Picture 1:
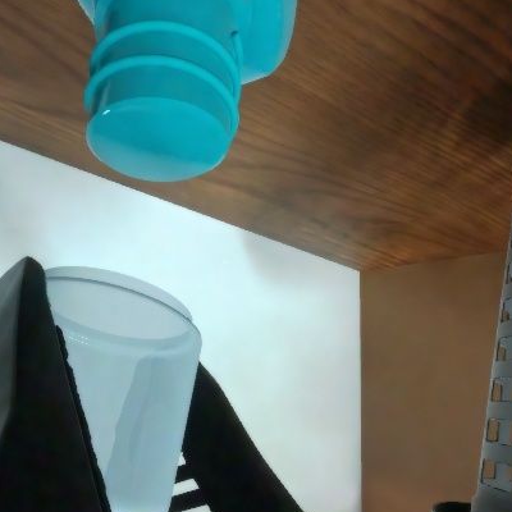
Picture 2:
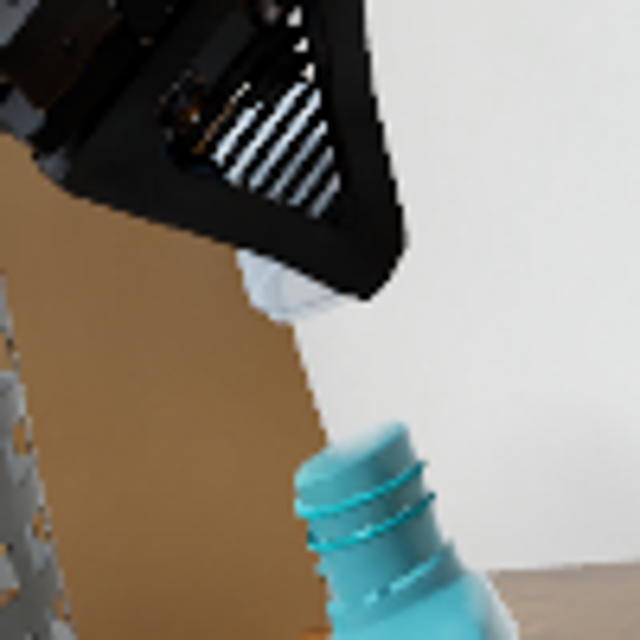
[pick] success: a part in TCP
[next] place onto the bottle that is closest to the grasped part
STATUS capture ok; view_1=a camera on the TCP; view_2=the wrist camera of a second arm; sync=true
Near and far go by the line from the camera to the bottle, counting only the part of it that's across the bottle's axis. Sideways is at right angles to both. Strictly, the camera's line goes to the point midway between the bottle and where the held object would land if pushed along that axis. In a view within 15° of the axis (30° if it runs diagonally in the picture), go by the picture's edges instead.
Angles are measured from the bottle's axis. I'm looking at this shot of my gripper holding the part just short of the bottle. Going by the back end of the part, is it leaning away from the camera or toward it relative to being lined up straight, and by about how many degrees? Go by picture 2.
Toward the camera, 14°
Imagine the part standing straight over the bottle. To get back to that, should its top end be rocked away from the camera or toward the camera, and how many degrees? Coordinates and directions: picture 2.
Away from the camera, 14 degrees.
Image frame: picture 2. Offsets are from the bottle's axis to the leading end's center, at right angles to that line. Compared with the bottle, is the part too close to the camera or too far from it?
Too far
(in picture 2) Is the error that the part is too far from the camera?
Yes
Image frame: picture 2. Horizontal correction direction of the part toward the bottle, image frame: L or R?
L
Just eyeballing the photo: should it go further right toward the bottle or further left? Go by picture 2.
It should go further left.
